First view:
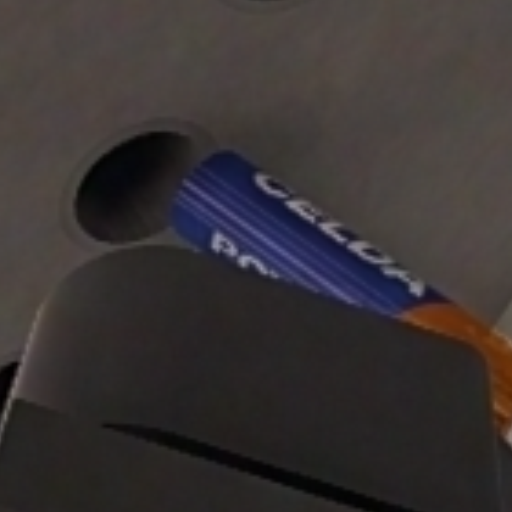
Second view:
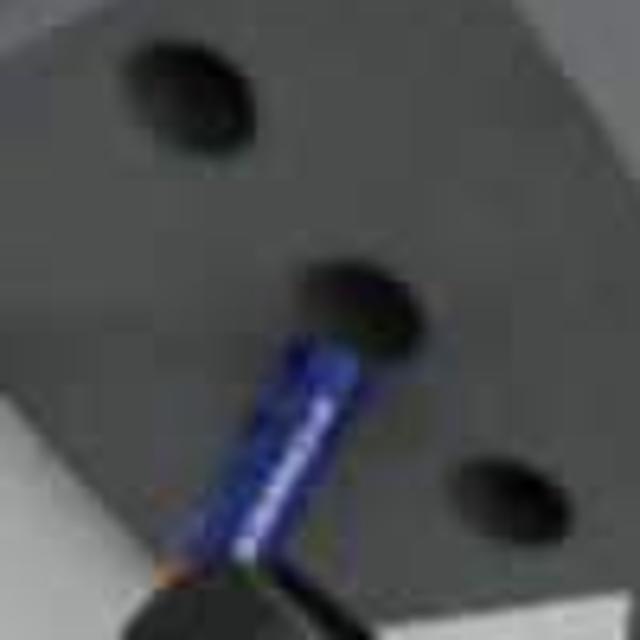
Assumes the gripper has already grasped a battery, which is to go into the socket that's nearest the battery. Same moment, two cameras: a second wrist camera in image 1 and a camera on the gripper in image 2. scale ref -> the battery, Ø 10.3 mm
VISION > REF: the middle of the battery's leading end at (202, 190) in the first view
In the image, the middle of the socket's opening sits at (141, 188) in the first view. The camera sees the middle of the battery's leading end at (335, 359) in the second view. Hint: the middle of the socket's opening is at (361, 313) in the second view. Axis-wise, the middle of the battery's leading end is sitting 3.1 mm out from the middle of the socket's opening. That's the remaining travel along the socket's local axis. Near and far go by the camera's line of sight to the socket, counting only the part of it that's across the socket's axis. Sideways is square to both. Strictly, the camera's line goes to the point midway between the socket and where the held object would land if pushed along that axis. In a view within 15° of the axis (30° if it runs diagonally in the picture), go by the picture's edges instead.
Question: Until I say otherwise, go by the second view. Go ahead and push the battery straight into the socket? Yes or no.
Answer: No. Swing the battery's back end 19° towards the camera, pivoting on its leading end. Move the battery 6 mm towards the camera. Then guide it straight in.
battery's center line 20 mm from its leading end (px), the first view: (345, 292)
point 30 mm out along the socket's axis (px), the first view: (269, 392)
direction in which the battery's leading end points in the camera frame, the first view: [-0.69, -0.52, 0.51]
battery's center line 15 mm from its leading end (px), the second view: (272, 472)
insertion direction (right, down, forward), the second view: [0.40, -0.69, 0.60]
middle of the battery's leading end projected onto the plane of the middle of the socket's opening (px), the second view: (345, 341)
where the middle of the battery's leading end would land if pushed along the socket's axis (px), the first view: (190, 172)
